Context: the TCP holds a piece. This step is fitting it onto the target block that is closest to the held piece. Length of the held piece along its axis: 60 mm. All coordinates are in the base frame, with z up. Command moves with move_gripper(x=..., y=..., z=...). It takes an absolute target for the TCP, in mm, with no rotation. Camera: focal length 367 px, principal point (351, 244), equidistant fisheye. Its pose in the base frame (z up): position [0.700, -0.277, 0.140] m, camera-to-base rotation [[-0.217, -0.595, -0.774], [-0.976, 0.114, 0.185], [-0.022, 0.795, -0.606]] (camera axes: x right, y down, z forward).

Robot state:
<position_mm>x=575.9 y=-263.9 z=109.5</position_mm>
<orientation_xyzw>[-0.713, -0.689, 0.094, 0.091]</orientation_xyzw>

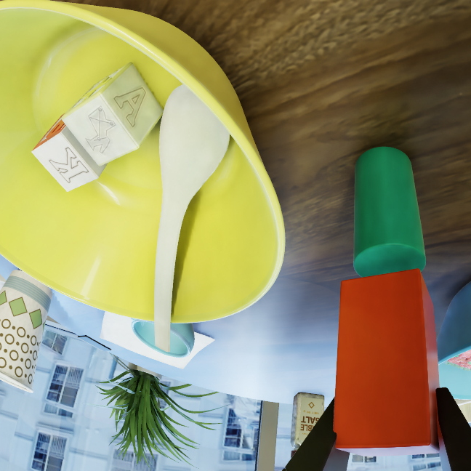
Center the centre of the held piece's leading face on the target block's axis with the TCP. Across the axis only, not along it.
move_gripper(x=579.0, y=-264.7, z=109.5)

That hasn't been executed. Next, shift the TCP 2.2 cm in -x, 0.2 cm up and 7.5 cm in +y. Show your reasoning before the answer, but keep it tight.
Now at x=575.9 y=-263.9 z=109.5
Move by x=-22.0 y=75.0 z=2.0
x: 575.9 - 22.0 = 553.9
y: -263.9 + 75.0 = -188.9
z: 109.5 + 2.0 = 111.5
Answer: move_gripper(x=553.9, y=-188.9, z=111.5)
